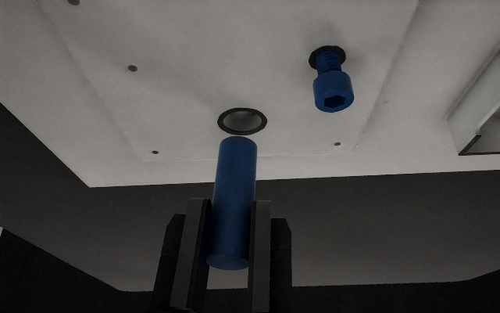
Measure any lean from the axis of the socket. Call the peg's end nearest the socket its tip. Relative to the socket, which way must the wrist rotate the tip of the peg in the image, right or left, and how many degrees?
Left, 5 degrees

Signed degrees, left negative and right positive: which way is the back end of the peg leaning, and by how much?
-5°

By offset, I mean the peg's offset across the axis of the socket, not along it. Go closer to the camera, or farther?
Farther.

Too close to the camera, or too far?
Too close.

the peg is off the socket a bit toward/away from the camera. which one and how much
toward, 1.7 mm

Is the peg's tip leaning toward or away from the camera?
It's leaning away from the camera.

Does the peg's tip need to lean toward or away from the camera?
It needs to lean toward the camera.

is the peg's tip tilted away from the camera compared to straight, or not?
yes

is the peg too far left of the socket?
yes

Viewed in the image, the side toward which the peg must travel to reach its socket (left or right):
Right
